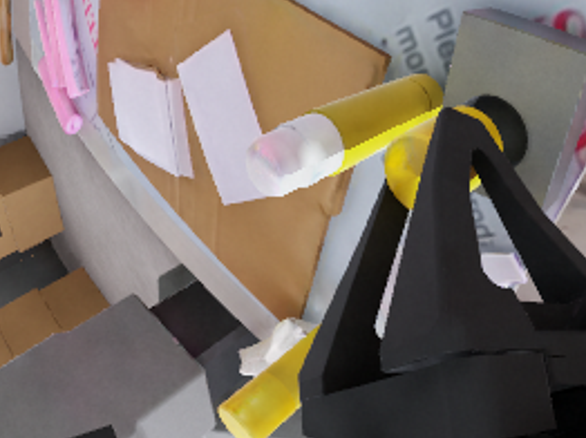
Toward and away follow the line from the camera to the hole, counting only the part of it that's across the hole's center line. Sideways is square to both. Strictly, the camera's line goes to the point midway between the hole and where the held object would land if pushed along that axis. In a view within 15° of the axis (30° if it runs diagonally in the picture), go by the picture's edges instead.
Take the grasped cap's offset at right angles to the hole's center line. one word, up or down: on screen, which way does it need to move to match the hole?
down
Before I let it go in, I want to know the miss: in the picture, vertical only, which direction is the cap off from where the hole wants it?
Up
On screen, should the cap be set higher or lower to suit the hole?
lower
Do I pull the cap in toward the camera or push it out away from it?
Push it out away from the camera, 6 mm.
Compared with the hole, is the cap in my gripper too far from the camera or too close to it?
It's too close to the camera.
